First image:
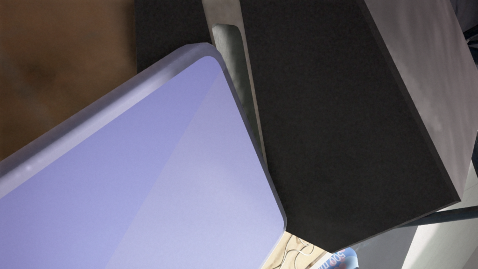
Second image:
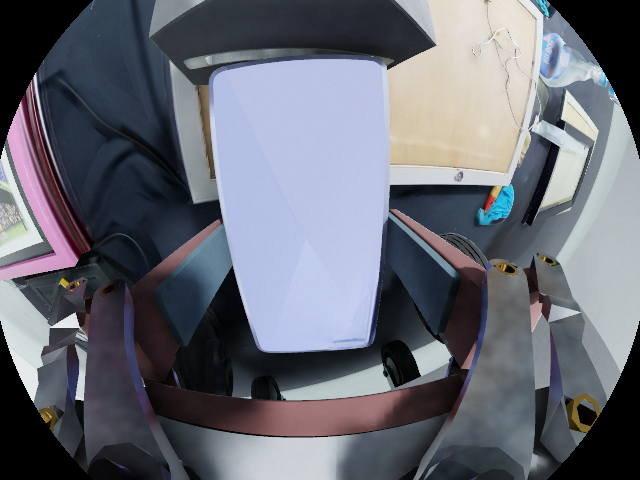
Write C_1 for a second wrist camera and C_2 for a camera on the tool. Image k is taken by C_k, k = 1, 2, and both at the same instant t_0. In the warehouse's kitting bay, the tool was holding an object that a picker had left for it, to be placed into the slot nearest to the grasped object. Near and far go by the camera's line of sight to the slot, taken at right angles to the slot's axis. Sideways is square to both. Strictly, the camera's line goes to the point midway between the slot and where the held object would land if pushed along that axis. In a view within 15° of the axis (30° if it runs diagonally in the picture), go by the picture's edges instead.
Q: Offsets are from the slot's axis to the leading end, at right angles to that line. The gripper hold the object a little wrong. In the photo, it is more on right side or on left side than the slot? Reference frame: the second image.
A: Right side
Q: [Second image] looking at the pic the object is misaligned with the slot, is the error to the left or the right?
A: to the right
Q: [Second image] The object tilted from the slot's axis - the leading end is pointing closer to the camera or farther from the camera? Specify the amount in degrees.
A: closer, 2°
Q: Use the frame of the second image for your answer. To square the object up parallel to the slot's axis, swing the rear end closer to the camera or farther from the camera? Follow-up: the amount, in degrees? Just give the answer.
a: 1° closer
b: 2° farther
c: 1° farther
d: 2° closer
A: d
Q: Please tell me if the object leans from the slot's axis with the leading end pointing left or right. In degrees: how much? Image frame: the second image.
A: 0°
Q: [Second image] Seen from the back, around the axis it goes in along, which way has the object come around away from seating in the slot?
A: Counterclockwise
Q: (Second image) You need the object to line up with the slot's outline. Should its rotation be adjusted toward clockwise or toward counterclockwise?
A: It should be adjusted toward clockwise.
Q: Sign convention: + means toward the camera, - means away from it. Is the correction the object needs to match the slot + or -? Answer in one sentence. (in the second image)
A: The correction is -.
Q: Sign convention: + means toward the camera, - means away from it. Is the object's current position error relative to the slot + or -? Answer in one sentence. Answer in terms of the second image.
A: The error is +.
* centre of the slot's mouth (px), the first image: (247, 134)
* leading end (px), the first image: (251, 146)
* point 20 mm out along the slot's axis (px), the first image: (209, 176)
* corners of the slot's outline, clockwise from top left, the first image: (210, 22), (239, 25), (272, 208), (252, 199)
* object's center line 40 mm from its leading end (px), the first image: (154, 250)
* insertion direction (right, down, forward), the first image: [0.57, -0.60, 0.56]
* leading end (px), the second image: (296, 58)
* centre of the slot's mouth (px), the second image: (294, 53)
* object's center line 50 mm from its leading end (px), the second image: (302, 175)
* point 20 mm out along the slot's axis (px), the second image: (295, 95)
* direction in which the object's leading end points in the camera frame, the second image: [-0.04, -0.91, -0.40]
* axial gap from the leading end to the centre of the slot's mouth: 4.2 mm
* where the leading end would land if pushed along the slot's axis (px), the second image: (295, 49)
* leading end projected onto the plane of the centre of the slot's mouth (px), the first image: (258, 138)
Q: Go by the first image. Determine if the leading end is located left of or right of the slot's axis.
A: right
